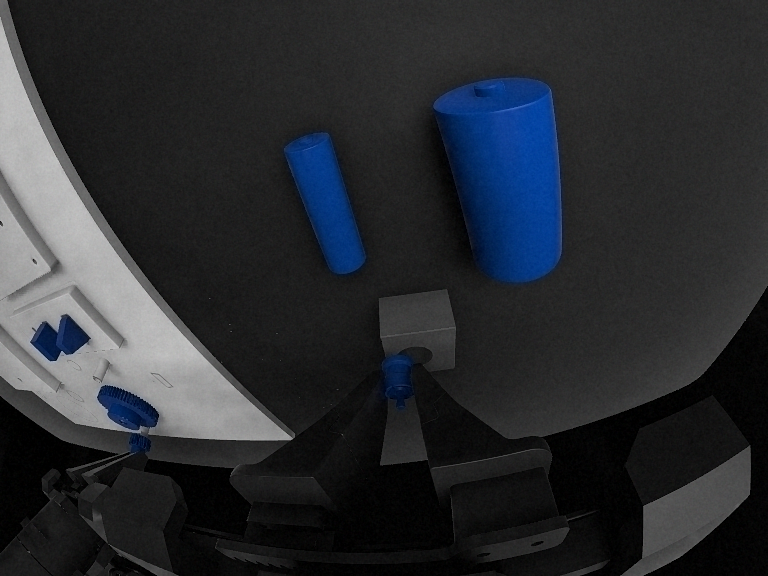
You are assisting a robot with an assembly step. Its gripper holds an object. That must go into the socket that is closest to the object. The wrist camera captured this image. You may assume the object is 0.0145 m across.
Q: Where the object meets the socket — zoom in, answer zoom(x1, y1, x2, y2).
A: zoom(350, 300, 490, 440)
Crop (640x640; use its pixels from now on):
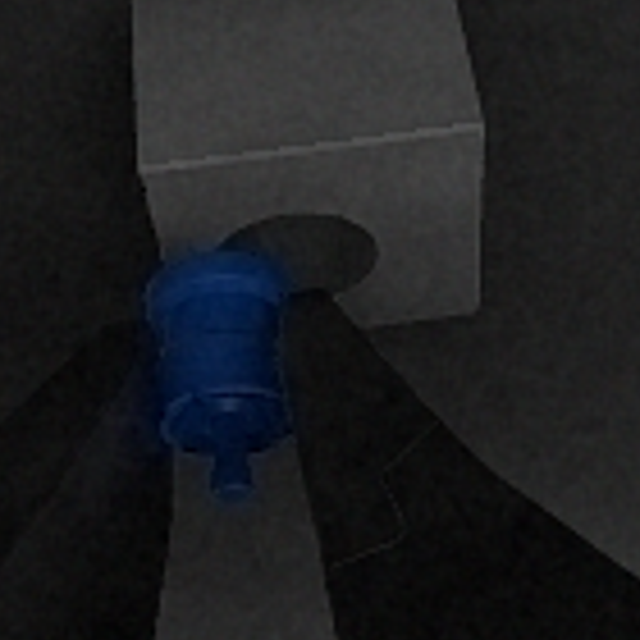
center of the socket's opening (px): (294,261)
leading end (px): (220,289)
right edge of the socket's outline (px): (378,252)
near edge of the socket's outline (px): (291,213)
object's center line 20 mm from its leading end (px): (231,473)
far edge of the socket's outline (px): (297,305)
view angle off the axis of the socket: 57°
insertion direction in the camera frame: [-0.04, -0.70, 0.72]
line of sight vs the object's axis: 57°
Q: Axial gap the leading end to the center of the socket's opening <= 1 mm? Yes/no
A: no
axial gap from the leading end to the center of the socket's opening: 3.6 mm
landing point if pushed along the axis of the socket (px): (217,259)
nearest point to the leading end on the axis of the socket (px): (297,291)
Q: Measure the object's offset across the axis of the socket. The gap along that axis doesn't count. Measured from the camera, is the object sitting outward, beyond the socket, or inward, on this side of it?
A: Inward
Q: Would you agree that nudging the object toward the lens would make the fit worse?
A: Yes
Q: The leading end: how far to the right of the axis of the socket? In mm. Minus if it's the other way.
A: -7.5
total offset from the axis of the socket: 7.7 mm
